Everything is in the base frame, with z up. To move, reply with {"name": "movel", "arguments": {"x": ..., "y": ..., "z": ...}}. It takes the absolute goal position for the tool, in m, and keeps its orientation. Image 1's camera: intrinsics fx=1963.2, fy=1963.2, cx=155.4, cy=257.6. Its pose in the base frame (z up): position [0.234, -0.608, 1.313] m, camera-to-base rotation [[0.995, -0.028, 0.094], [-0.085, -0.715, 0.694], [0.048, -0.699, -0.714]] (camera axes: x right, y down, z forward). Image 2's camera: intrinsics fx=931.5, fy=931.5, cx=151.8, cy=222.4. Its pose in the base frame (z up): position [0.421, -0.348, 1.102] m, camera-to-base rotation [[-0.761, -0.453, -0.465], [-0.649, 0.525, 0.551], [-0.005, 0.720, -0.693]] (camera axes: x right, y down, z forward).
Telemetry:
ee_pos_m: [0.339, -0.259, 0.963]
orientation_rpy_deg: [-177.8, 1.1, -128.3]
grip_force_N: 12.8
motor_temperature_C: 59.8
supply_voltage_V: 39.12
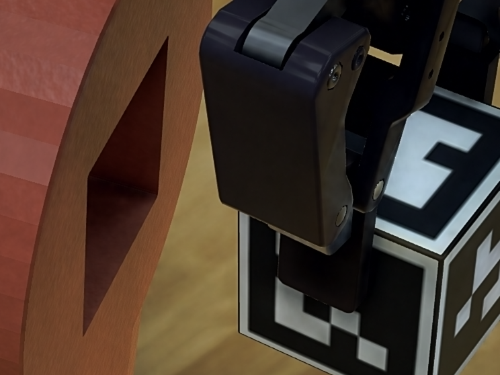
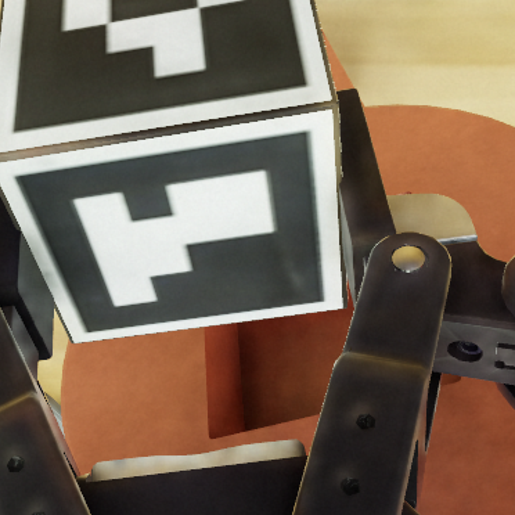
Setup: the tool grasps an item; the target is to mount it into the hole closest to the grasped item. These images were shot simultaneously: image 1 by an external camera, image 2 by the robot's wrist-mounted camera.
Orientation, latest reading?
[-177.8, 1.1, -128.3]
